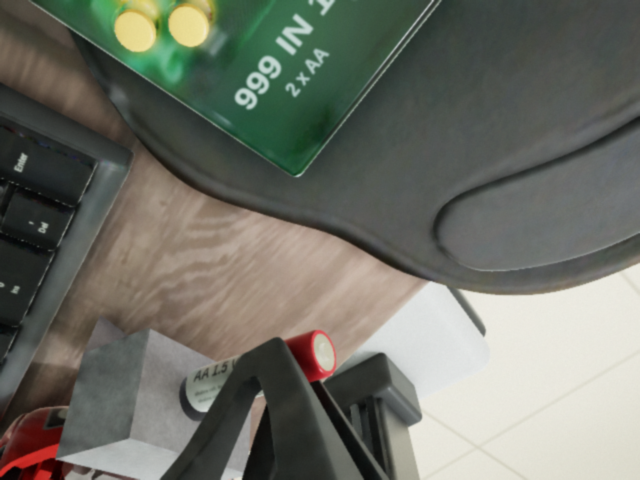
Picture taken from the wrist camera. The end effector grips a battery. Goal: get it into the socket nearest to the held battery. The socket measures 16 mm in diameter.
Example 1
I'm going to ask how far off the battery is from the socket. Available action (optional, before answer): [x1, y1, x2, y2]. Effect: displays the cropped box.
[110, 250, 340, 480]
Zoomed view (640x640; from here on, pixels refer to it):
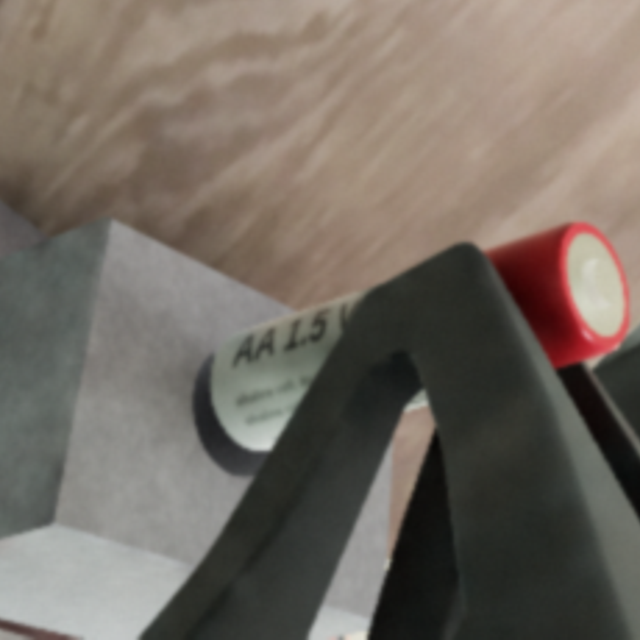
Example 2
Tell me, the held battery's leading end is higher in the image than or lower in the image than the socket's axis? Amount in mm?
higher, 1.8 mm
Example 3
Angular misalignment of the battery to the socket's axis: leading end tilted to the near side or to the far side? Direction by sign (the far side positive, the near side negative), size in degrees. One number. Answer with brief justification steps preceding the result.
Leading end at (250, 390)
50 mm back along its center line: (606, 280)
If it were straight, that would be at (609, 280)
The difference has a component of 2.2 px to the near side
At about 4.61 px/mm, that's 2.2 / 4.61 = 0.5 mm
Its rear end leans asin(0.5 / 50) = 1° that way, so its leading end points to the far side
Answer: 1
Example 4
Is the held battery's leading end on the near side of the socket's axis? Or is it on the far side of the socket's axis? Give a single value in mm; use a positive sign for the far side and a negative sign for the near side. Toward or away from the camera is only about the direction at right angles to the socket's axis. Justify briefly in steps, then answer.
Leading end at (250, 390), socket at (240, 410)
Gap along the axis ≈ 8.4 mm
Pushed straight in, it lands at (198, 406)
Its miss has a component of 39.9 px to the near side
Scale that way ≈ 5.92 px/mm
Offset = 39.9 / 5.92 = 6.7 mm
Answer: -6.7
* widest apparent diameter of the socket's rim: 133 px
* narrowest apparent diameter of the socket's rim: 91 px
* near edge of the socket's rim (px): (194, 424)
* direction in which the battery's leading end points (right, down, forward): [-0.83, 0.35, 0.43]
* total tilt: 1°
